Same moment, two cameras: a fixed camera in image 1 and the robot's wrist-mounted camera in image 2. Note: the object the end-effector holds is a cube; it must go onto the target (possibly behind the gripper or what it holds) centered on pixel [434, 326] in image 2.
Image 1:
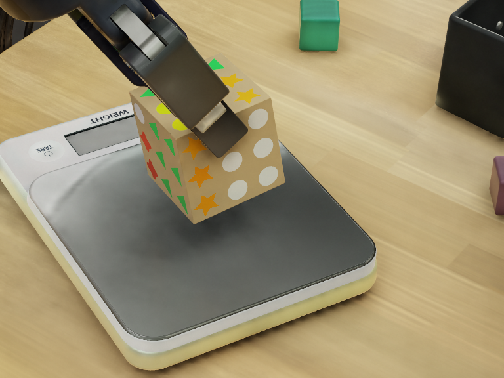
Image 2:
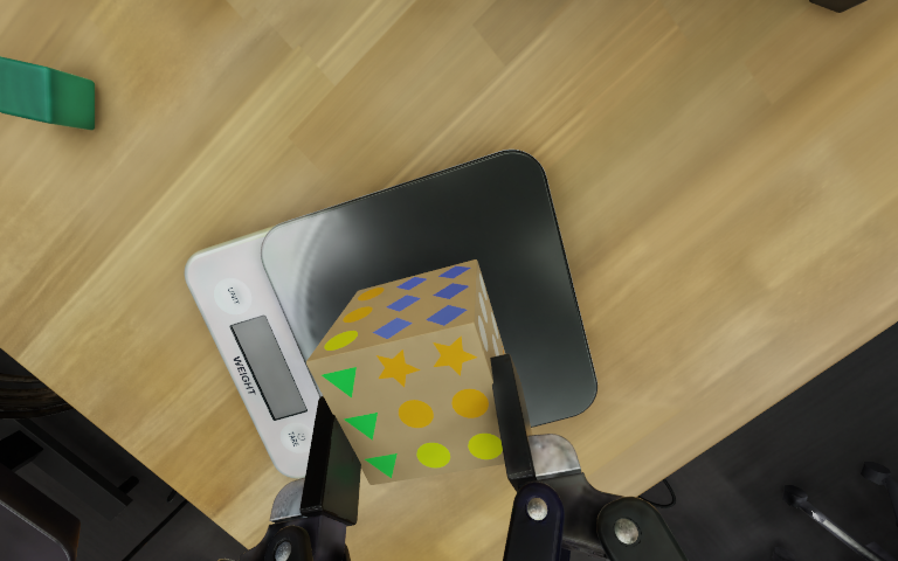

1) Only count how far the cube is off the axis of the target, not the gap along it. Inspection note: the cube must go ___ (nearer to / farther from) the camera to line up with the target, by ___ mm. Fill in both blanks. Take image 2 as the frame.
Farther from, 8.7 mm
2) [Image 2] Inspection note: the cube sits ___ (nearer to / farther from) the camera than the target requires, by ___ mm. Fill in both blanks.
Nearer to, 8.7 mm
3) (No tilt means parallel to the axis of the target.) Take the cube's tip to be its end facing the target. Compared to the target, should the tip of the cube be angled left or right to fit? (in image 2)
Left.
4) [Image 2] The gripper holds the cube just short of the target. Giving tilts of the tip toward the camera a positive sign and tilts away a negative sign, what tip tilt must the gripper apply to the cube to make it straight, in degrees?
-10°
